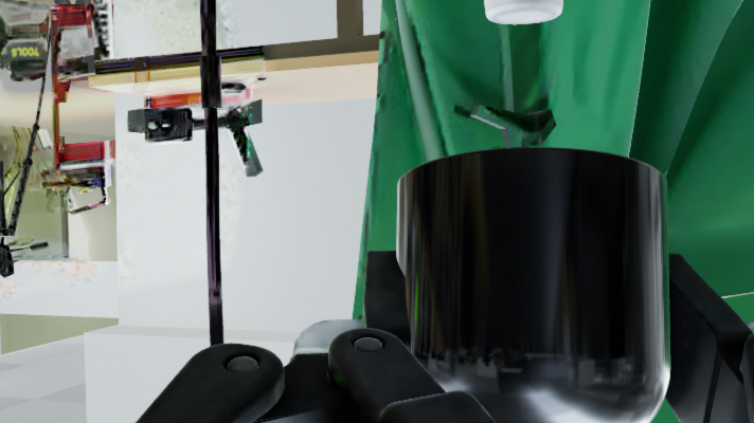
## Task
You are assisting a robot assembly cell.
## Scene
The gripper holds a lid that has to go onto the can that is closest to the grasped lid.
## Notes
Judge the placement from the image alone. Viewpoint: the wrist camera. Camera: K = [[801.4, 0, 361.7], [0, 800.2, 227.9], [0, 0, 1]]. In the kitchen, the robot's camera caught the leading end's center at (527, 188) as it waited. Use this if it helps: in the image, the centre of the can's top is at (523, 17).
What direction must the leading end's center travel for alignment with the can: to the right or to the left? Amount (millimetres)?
0 mm
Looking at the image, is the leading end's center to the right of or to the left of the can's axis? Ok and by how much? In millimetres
0 mm
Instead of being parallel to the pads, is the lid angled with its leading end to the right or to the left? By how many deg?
2° right
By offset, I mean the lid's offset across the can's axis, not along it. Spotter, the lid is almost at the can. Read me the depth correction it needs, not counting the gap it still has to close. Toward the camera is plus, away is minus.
-3 mm
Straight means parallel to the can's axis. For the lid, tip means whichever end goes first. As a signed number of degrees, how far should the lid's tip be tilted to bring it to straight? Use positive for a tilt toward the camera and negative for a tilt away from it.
+15°
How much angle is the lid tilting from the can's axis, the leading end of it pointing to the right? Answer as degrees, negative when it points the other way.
1
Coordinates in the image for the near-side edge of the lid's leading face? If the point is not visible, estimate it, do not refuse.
(528, 146)
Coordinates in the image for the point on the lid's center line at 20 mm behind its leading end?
(527, 285)
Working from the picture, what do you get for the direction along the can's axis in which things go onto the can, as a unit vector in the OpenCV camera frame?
[-0.02, -1.00, -0.03]
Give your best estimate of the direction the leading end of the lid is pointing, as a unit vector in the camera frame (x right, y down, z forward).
[0.05, -0.97, 0.22]
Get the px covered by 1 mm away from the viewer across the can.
1.1
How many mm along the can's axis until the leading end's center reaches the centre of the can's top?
35 mm
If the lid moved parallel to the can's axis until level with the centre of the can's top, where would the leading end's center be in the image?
(525, 14)
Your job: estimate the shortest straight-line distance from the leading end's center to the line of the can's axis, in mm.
3
